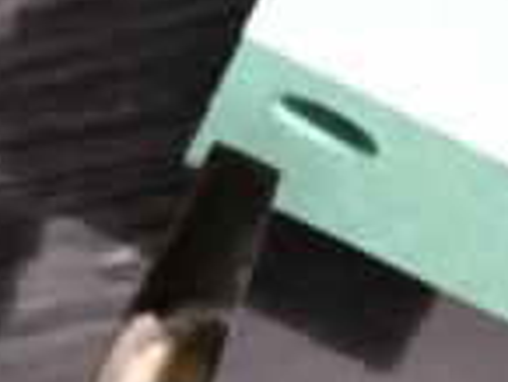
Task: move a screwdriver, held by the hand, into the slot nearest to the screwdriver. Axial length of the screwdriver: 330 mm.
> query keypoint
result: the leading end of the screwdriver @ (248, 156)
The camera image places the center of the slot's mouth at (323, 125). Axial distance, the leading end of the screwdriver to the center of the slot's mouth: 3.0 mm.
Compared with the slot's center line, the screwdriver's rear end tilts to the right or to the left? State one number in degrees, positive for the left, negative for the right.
-3

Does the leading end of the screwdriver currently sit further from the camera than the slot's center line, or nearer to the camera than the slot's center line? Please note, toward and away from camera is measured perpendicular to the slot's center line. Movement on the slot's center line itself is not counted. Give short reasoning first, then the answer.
Leading end at (248, 156), slot at (323, 125)
Gap along the axis ≈ 3.0 mm
Pushed straight in, it lands at (260, 130)
Its miss has a component of 31.7 px further from the camera
Scale that way ≈ 7.85 px/mm
Offset = 31.7 / 7.85 = 4.0 mm
Answer: further

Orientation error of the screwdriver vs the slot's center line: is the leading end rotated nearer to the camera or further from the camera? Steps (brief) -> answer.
If it were straight, the screwdriver would be seen about 52° from end-on
It's seen about 58° from end-on
Its rear end leans 58 - 52 = 6° further from the camera, so its leading end points nearer to the camera
Answer: nearer
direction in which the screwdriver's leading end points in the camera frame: [0.33, -0.77, 0.55]
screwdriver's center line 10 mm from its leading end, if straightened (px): (204, 246)
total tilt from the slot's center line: 7°
